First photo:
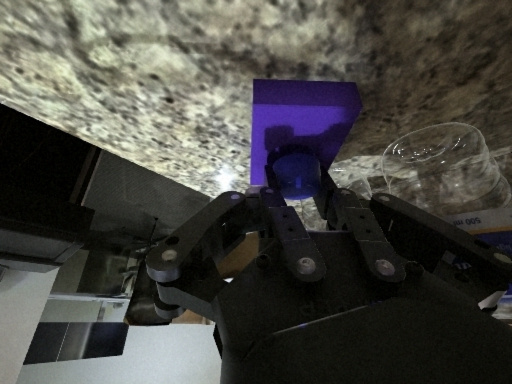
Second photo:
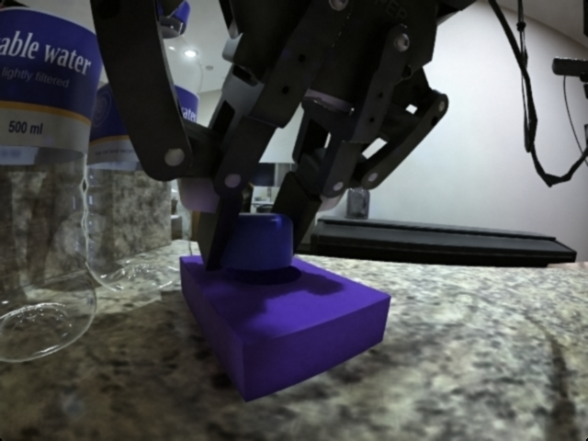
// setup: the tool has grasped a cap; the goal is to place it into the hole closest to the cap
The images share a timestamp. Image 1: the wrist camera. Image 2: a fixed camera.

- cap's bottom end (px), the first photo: [295, 166]
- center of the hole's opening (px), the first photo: [290, 159]
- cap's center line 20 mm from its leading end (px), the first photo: [297, 192]
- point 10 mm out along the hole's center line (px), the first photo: [291, 171]
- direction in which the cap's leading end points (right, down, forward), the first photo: [0.00, -0.91, 0.42]
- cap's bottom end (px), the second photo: [255, 261]
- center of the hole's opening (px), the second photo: [263, 271]
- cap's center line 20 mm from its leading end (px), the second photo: [256, 214]
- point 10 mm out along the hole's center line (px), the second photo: [264, 249]
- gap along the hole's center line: 5 mm
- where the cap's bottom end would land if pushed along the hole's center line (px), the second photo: [255, 271]
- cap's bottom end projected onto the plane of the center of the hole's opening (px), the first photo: [295, 160]
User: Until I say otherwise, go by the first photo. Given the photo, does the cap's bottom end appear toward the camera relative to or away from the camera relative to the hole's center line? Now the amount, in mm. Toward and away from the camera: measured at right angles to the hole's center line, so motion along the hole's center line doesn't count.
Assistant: away, 2 mm
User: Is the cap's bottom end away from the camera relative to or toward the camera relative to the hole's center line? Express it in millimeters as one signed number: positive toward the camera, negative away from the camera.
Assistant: -2
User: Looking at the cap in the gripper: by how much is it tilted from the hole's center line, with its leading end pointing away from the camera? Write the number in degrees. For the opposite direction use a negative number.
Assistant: -3.3
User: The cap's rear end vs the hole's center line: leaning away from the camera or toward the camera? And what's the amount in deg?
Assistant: away, 3.3 degrees
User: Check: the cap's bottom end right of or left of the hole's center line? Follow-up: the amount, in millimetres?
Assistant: right, 3 mm
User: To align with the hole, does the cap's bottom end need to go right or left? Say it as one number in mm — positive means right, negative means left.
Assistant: -3
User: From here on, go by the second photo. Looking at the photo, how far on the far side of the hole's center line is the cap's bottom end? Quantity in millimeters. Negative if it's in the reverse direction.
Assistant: -1
